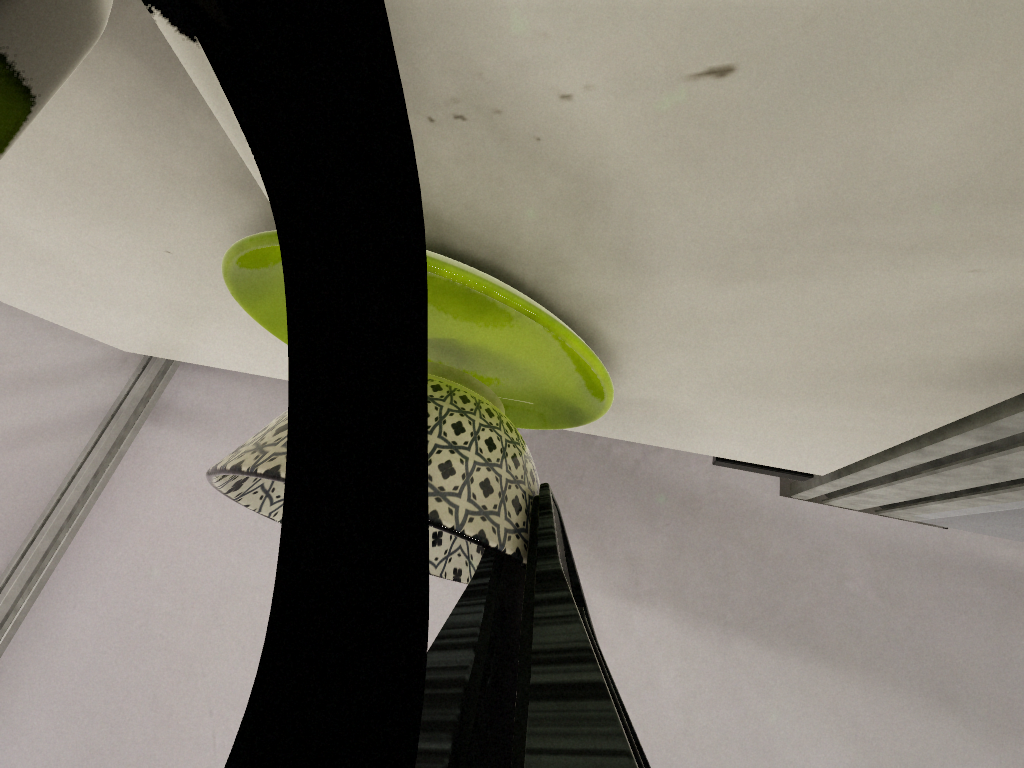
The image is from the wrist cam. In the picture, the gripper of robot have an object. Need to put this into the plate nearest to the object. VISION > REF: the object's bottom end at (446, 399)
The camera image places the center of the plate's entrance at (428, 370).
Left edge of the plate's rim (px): (244, 307)
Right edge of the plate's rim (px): (583, 423)
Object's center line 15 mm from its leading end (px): (434, 428)
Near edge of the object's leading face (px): (460, 368)
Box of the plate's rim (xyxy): [231, 245, 603, 428]
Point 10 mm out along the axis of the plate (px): (420, 391)
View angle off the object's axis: 62°
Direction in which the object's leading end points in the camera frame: [0.24, -0.80, 0.55]
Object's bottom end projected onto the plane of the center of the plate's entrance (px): (451, 382)

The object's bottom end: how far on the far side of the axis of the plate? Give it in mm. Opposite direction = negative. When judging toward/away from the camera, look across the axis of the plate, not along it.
6.3

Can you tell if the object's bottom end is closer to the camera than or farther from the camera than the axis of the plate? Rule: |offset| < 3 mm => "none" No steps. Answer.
Farther

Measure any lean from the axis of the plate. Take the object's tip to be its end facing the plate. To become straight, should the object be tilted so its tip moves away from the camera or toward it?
It should be tilted so its tip moves toward the camera.

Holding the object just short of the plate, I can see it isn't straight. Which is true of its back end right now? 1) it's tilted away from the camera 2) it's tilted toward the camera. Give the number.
2

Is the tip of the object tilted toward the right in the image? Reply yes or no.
yes

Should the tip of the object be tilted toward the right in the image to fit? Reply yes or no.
no
